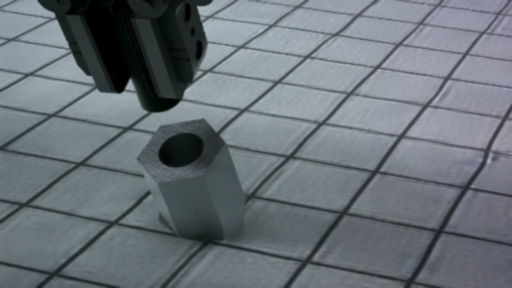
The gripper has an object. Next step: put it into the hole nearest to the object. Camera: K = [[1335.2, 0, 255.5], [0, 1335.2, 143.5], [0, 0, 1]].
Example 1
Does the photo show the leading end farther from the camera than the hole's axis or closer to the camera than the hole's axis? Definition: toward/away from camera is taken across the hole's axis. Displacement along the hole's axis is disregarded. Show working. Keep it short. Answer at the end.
Leading end at (161, 96), hole at (181, 150)
Gap along the axis ≈ 23.4 mm
Pushed straight in, it lands at (179, 142)
Its miss has a component of 7.1 px farther from the camera
Scale that way ≈ 1.96 px/mm
Offset = 7.1 / 1.96 = 3.6 mm
Answer: farther
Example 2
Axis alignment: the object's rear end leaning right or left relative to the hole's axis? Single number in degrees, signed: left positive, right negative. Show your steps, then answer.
Leading end at (161, 96)
30 mm back along its center line: (137, 31)
If it were straight, that would be at (137, 33)
The difference has a component of 1.0 px right
At about 3.06 px/mm, that's 1.0 / 3.06 = 0.3 mm
Its rear end leans asin(0.3 / 30) = 1° that way, so its leading end points left
Answer: -1
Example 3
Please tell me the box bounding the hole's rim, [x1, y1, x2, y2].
[158, 132, 203, 167]
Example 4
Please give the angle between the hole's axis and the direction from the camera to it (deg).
46
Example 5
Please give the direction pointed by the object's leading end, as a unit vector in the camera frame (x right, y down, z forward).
[0.21, 0.69, 0.69]
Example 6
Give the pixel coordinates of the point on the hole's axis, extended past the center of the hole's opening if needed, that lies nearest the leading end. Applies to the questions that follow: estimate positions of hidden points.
(163, 104)
